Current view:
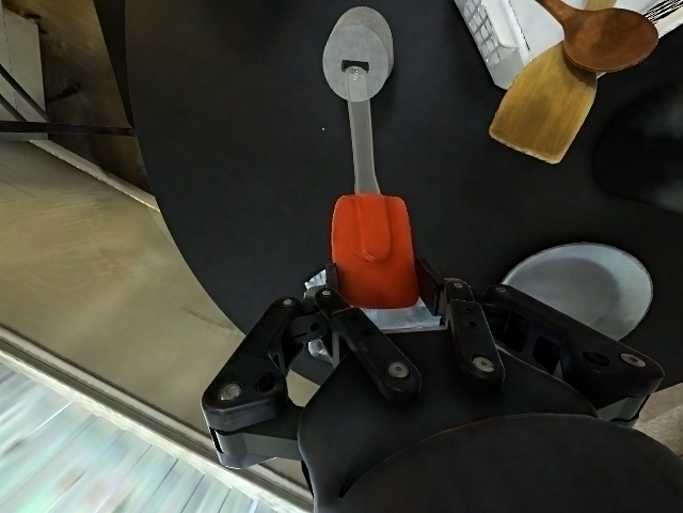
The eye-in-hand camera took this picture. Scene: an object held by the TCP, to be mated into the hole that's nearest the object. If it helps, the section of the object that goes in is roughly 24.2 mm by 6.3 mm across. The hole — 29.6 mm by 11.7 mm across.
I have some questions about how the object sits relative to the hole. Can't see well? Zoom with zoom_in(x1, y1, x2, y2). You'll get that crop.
zoom_in(310, 20, 420, 130)
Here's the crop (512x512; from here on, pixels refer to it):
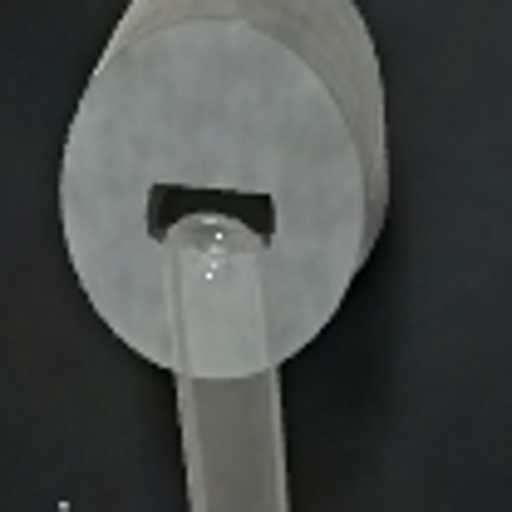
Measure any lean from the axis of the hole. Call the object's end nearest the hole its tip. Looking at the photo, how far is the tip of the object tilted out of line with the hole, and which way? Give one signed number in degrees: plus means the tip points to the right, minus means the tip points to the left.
-15°
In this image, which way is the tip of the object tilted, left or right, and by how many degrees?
Left, 15 degrees
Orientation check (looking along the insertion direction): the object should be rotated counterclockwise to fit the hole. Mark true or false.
True
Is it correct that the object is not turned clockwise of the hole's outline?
No
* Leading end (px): (209, 222)
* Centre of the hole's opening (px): (209, 219)
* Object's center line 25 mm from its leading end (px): (217, 292)
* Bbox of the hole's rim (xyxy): [145, 183, 274, 253]
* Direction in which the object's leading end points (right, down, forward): [-0.05, -0.91, 0.41]
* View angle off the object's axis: 29°
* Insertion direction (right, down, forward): [0.19, -0.85, 0.48]
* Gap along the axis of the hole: 1.5 mm
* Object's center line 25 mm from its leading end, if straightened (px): (190, 279)
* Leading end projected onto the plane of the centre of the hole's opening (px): (210, 219)
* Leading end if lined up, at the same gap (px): (208, 222)
